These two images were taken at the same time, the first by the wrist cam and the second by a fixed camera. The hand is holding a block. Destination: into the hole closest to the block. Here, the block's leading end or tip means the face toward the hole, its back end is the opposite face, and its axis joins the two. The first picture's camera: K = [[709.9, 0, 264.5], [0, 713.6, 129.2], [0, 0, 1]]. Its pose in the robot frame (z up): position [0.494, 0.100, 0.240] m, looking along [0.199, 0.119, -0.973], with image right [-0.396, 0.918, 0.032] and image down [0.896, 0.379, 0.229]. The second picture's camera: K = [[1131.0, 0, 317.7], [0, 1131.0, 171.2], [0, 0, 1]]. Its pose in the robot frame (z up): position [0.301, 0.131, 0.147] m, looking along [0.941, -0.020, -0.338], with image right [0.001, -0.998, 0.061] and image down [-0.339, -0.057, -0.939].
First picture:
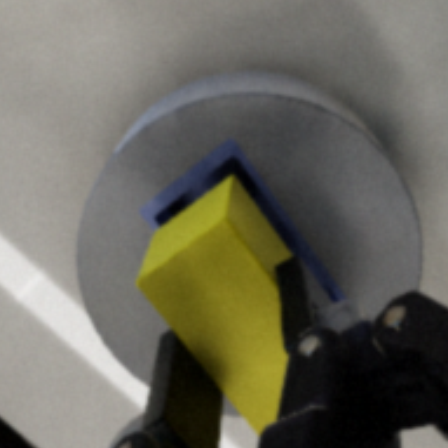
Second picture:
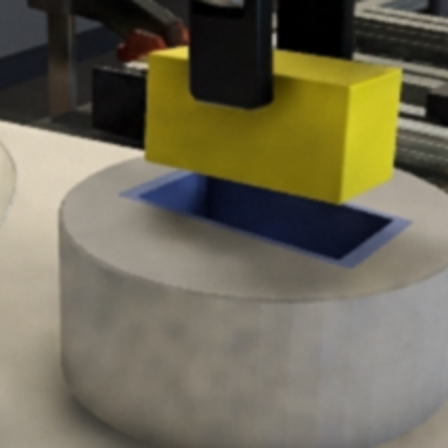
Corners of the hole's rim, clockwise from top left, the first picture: (149, 212), (235, 155), (349, 314), (266, 366)
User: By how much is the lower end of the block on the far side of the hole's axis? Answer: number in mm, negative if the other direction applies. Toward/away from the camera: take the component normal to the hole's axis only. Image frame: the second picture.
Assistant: 0.2
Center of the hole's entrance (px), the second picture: (267, 209)
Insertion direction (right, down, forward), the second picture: [-0.06, 0.94, 0.34]
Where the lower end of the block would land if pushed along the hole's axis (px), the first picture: (250, 264)
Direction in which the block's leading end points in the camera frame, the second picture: [-0.05, 0.97, 0.25]
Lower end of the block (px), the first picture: (250, 279)
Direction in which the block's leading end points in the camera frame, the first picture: [-0.01, -0.31, 0.95]
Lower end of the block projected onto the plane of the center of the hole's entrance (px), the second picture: (267, 208)
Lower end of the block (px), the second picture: (269, 171)
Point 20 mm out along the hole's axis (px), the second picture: (270, 136)
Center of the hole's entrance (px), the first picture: (251, 264)
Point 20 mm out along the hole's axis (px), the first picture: (252, 294)
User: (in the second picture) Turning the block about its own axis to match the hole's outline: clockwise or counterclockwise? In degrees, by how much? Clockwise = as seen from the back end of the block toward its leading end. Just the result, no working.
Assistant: Counterclockwise, 0.5°
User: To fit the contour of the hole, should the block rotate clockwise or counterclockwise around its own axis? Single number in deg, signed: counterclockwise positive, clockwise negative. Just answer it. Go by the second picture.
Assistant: 0.5
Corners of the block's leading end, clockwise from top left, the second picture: (142, 161), (211, 142), (399, 181), (338, 205)
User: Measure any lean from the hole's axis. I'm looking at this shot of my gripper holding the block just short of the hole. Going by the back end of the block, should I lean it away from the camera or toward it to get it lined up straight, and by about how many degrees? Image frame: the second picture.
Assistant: Toward the camera, 5.1°
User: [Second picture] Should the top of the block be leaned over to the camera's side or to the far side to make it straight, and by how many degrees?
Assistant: To the camera's side, 5.1 degrees.
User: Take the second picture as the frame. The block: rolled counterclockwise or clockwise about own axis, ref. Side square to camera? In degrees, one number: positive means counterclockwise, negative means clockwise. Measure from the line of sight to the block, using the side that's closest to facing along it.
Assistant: -34.8
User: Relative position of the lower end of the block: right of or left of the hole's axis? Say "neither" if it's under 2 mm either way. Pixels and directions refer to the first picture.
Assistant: neither
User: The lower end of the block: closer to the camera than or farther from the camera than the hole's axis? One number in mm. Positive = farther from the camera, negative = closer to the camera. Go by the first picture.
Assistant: 0.1
